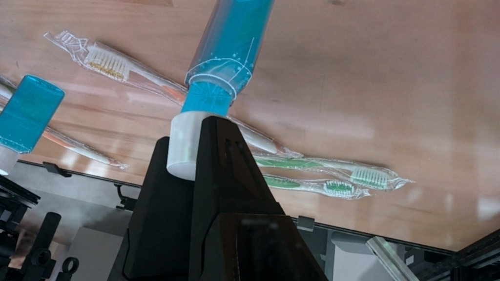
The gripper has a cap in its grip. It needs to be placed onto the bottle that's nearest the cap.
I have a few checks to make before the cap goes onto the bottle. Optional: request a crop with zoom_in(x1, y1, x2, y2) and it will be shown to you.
zoom_in(160, 60, 270, 170)
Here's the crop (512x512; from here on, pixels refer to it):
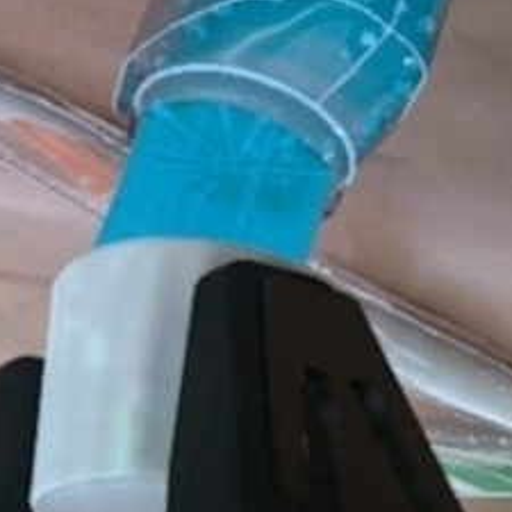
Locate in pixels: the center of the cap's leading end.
[202, 304]
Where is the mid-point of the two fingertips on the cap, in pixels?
[182, 325]
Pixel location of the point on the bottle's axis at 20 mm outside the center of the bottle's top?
[112, 506]
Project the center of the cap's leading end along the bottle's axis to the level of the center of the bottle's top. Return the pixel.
[221, 249]
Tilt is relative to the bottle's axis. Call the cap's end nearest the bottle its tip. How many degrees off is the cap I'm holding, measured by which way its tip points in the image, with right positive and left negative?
-12°
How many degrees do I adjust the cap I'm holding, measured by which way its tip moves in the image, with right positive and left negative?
12°
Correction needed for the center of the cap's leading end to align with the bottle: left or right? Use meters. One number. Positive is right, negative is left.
-0.0013
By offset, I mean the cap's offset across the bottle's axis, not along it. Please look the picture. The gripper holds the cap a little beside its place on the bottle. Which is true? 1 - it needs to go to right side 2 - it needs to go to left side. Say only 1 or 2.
2
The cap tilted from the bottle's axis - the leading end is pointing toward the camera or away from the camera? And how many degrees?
Toward, 1 degree
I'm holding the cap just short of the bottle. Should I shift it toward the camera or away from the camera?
I should shift it away from the camera.
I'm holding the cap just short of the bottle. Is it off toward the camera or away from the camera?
It's off toward the camera.
